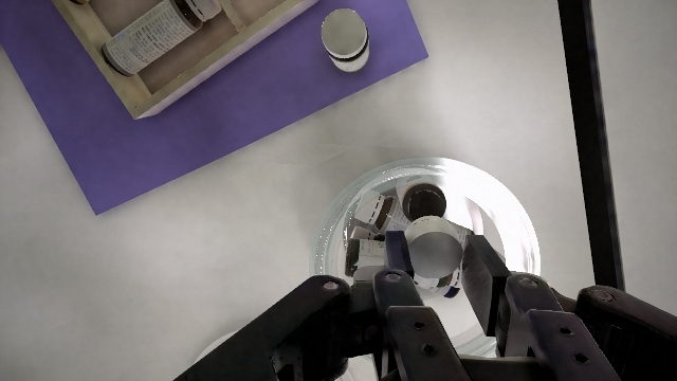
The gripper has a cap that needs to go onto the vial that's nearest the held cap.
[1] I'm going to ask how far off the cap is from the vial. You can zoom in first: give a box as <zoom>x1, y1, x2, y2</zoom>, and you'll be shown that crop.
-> <zoom>350, 160, 490, 300</zoom>
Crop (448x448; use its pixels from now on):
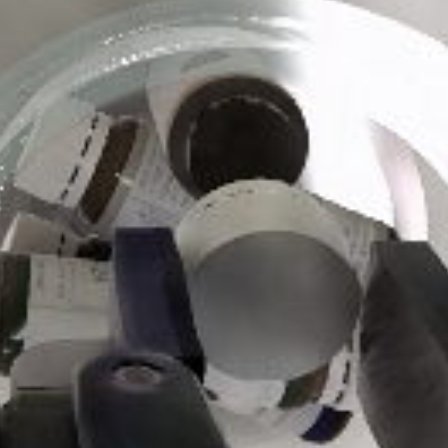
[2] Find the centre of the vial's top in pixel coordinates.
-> [245, 157]
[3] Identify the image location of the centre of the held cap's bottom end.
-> [254, 251]
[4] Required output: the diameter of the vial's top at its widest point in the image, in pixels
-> 115 px
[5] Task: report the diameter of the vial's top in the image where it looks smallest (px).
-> 108 px
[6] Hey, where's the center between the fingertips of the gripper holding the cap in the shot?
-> [254, 304]
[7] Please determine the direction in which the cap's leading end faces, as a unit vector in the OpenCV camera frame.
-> [0.06, -0.40, 0.92]
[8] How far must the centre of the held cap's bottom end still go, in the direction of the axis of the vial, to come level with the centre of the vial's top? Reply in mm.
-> 50 mm
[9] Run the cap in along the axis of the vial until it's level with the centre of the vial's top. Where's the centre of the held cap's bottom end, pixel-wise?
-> [211, 158]
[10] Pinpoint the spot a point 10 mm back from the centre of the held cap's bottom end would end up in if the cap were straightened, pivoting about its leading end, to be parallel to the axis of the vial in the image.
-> [265, 276]
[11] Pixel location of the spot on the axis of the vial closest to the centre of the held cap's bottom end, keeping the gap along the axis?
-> [297, 250]
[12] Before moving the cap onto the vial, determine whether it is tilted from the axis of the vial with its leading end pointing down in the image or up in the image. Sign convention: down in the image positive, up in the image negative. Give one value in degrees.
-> -12
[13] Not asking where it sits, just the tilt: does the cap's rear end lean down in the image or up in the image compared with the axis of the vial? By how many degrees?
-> Down, 12°
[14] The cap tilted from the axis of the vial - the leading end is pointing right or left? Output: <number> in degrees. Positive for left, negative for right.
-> 1
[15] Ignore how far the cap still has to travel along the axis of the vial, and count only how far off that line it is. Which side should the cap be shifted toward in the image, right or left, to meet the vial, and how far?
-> Right, 5 mm
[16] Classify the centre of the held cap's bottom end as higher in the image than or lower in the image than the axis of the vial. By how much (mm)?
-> 0 mm
